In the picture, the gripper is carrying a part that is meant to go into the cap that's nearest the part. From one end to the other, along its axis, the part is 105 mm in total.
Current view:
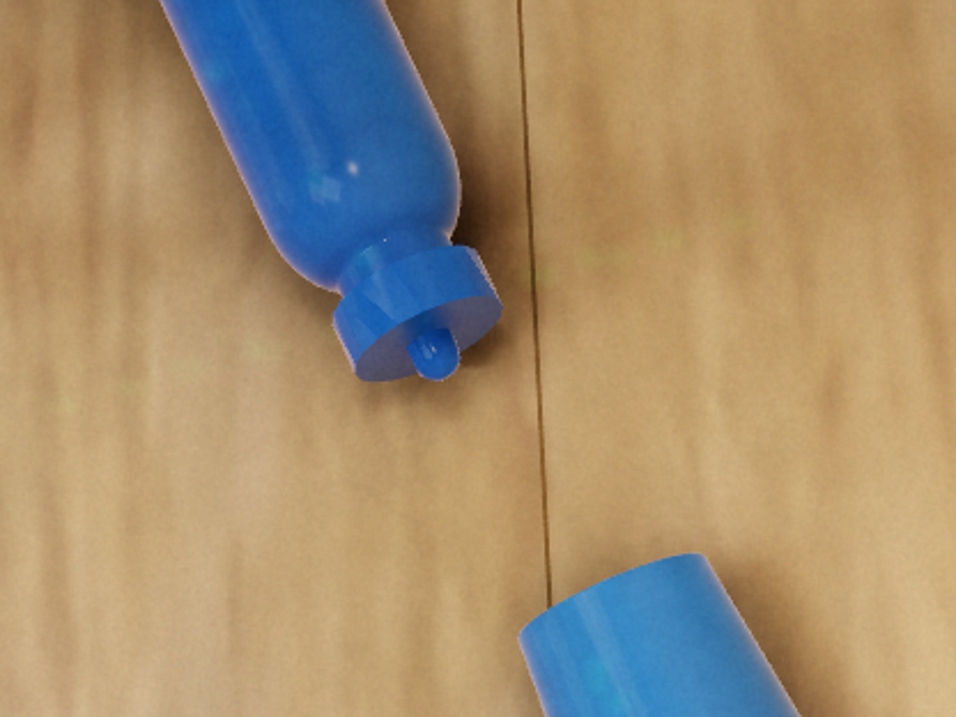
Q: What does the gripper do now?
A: Move the part 4 mm right and 1 mm toward the camera. Then guide it straight in.
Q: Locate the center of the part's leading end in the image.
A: (446, 377)
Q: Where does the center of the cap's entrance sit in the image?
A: (609, 597)
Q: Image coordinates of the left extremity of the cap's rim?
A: (523, 635)
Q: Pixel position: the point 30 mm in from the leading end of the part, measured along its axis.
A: (305, 76)
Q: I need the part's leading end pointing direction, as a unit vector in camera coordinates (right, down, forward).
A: [0.36, 0.89, -0.27]
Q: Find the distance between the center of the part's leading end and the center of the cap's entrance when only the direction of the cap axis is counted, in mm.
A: 22 mm
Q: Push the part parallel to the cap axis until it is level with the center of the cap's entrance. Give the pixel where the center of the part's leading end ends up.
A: (558, 621)
